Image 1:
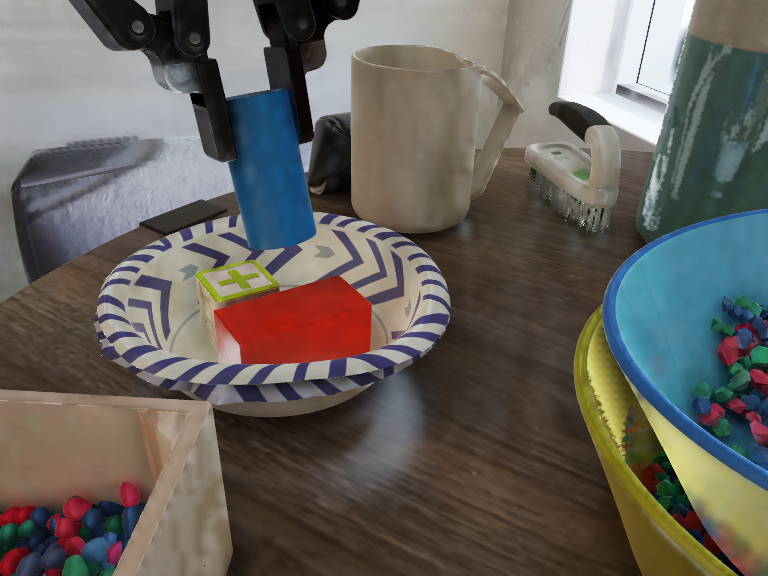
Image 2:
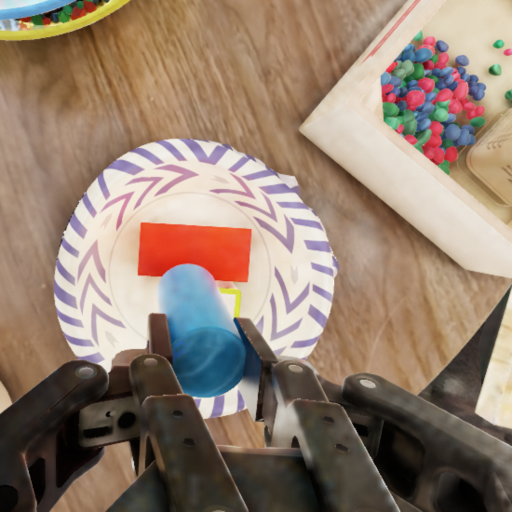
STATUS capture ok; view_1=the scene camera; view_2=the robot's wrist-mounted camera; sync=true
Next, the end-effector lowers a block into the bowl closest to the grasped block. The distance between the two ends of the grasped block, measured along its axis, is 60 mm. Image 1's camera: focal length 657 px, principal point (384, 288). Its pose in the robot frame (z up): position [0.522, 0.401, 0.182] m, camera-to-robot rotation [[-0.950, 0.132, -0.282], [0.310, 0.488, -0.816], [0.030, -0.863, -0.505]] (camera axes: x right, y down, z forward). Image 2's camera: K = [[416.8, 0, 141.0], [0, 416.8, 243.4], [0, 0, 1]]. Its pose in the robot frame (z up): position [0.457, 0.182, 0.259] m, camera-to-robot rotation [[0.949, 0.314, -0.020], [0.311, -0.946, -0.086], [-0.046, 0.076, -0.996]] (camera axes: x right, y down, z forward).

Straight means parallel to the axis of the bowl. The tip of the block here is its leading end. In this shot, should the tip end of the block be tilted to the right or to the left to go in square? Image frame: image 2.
It should be tilted to the right.
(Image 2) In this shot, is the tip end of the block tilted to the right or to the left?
It's tilted to the left.
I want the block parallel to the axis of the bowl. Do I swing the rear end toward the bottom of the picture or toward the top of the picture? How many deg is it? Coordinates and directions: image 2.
14° up
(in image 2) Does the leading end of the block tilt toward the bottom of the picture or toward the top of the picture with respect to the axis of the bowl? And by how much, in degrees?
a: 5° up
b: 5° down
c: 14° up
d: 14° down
c
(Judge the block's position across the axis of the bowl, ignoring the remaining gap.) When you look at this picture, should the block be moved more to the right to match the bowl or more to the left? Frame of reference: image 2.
right
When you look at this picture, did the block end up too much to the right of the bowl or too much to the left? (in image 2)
left
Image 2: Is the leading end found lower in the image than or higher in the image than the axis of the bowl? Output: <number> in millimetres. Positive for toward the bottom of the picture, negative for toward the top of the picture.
0
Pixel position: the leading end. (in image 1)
(282, 238)
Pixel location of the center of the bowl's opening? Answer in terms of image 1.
(279, 279)
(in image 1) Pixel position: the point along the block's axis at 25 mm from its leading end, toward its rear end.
(269, 181)
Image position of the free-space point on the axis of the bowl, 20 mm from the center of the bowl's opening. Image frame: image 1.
(277, 238)
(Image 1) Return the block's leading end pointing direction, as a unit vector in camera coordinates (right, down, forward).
[0.16, 0.92, 0.35]
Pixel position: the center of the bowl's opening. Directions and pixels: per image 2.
(189, 284)
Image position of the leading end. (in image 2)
(186, 291)
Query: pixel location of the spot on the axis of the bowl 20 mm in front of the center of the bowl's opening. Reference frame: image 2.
(192, 291)
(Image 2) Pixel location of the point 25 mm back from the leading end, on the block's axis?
(193, 316)
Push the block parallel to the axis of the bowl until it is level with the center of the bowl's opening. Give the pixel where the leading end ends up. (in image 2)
(184, 284)
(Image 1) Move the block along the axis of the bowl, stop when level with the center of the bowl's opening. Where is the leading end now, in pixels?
(284, 277)
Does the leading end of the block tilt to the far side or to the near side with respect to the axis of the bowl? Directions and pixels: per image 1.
near side
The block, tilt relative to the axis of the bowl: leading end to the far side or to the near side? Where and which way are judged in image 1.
near side
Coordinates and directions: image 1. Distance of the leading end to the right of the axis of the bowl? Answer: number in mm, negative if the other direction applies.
2
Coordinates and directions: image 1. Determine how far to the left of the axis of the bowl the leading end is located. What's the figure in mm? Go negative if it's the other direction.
-2
